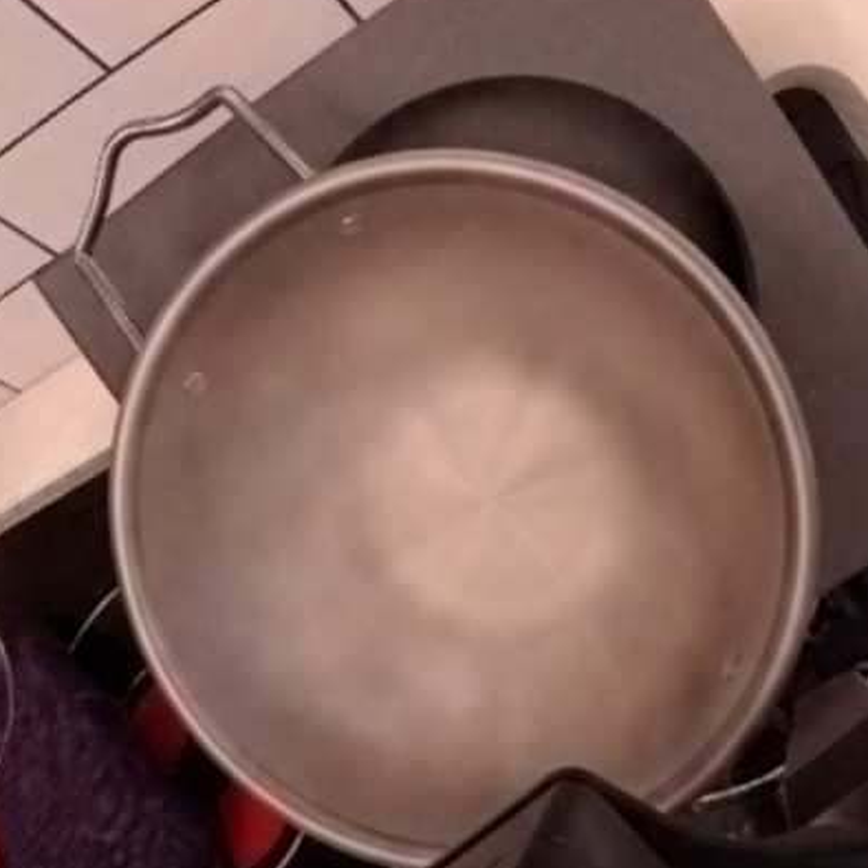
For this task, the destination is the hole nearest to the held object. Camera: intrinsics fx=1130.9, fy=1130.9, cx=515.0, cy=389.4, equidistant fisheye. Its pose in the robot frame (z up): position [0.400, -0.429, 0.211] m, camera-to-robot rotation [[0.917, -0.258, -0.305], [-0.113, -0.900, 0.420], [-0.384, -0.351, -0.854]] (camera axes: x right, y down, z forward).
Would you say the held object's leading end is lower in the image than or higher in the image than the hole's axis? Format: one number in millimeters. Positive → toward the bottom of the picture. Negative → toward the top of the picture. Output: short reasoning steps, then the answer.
Leading end at [489, 499], hole at [517, 319]
Gap along the axis ≈ 10.6 mm
Pushed straight in, it lands at [492, 478]
Its miss has a component of 158.9 px toward the bottom of the picture
Scale that way ≈ 6.03 px/mm
Offset = 158.9 / 6.03 = 26.4 mm
Answer: 26.4
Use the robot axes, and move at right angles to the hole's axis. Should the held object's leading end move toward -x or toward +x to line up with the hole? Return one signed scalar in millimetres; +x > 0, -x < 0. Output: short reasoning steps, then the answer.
Move to the right ≈ 4.1 mm, along [0.92, -0.13, -0.36]
Move toward the bottom of the picture ≈ -26.4 mm, along [-0.32, -0.78, -0.54]
x: 4.1 × 0.92 + -26.4 × -0.32 = 12.2 mm
Answer: 12.2
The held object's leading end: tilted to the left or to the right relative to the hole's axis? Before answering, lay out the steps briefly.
Leading end at [489, 499]
30 mm back along its center line: [432, 531]
If it were straight, that would be at [476, 573]
The difference has a component of 43.7 px to the left
At about 7.67 px/mm, that's 43.7 / 7.67 = 5.7 mm
Its back end leans asin(5.7 / 30) = 11° that way, so its leading end points to the right
Answer: right
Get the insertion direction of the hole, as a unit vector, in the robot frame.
[-0.21, 0.61, -0.76]
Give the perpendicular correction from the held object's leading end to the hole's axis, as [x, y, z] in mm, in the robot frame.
[12.2, 20.0, 12.7]
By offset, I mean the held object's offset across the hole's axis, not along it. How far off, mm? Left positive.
4.1 mm
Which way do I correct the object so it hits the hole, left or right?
right
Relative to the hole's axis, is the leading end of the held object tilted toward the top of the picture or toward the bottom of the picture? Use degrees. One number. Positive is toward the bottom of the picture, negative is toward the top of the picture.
10
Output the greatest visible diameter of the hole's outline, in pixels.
479
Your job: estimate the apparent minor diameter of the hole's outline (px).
469
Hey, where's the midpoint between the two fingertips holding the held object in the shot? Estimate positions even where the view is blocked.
[749, 828]
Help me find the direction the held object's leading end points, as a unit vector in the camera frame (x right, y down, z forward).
[0.22, -0.05, 0.97]
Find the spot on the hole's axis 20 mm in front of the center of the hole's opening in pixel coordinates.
[513, 343]
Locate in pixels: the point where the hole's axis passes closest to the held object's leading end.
[515, 331]
